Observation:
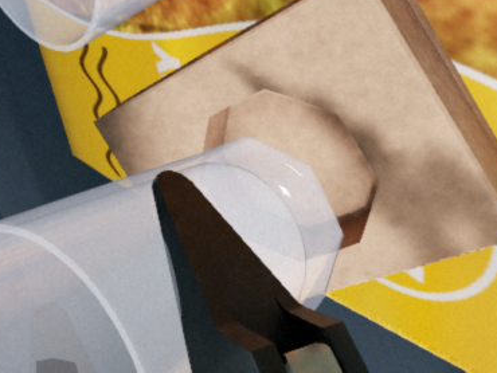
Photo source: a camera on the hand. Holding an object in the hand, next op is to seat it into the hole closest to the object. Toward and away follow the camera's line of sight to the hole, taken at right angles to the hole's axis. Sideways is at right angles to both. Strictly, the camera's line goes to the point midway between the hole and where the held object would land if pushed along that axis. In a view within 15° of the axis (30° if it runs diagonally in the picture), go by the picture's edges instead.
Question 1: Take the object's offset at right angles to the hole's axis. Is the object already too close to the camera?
No

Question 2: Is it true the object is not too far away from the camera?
No

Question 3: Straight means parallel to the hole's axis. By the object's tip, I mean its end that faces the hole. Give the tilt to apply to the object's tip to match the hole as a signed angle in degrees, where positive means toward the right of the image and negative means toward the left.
-12.3°

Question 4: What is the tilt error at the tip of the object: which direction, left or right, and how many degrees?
Right, 12.3°

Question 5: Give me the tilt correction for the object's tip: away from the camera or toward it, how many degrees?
Toward the camera, 2.2°
